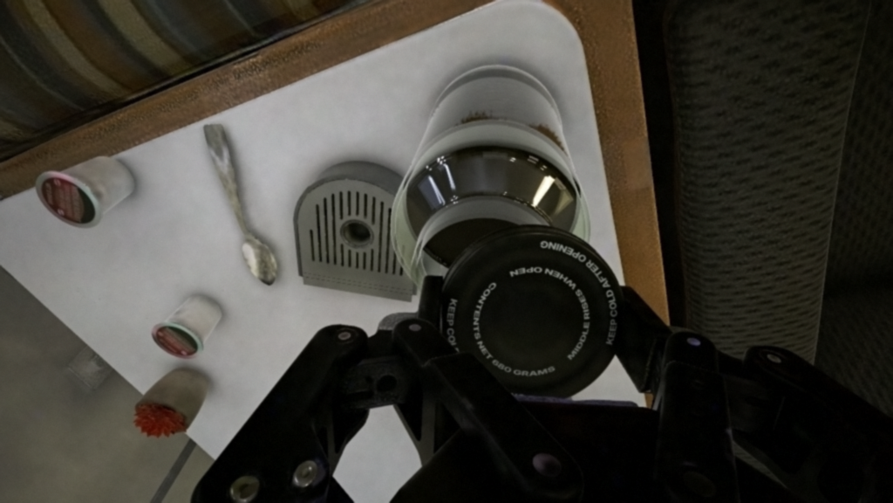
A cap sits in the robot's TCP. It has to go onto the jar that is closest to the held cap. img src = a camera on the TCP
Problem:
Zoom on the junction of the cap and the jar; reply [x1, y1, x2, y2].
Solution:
[230, 53, 680, 503]
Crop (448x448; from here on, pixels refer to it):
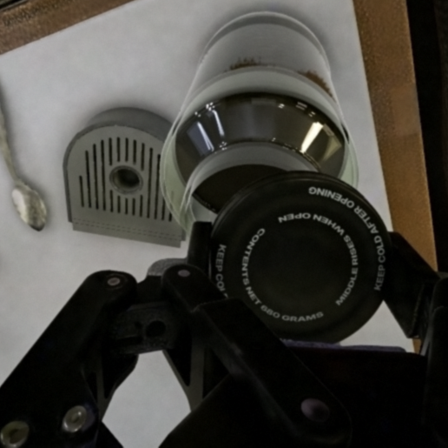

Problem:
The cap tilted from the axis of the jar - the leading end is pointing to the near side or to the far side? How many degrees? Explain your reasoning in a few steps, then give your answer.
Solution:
Leading end at (295, 259)
10 mm back along its center line: (300, 269)
If it were straight, that would be at (296, 278)
The difference has a component of 7.3 px to the near side
At about 2.07 px/mm, that's 7.3 / 2.07 = 3.5 mm
Its rear end leans asin(3.5 / 10) = 20° that way, so its leading end points to the far side
So: Far side, 20 degrees

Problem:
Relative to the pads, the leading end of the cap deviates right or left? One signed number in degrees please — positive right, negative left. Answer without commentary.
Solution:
0

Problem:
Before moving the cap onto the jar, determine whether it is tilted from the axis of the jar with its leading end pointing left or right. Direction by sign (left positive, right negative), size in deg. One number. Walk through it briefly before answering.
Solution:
Leading end at (295, 259)
10 mm back along its center line: (300, 269)
If it were straight, that would be at (296, 278)
The difference has a component of 3.6 px right
At about 2.88 px/mm, that's 3.6 / 2.88 = 1.2 mm
Its rear end leans asin(1.2 / 10) = 7° that way, so its leading end points left
So: 7

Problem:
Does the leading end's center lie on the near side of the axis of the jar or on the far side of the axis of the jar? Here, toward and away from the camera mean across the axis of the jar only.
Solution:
Far side

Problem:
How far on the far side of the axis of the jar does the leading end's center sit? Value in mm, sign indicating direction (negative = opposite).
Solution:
5.2

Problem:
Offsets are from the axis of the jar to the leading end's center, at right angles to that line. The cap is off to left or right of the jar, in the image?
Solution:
Right

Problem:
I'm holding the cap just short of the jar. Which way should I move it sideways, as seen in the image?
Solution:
Left.
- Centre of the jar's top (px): (254, 225)
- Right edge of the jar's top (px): (332, 225)
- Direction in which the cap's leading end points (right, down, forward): [0.00, -0.23, 0.97]
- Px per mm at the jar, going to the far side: 2.0
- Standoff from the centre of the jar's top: 13.8 mm
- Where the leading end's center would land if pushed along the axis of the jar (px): (293, 235)
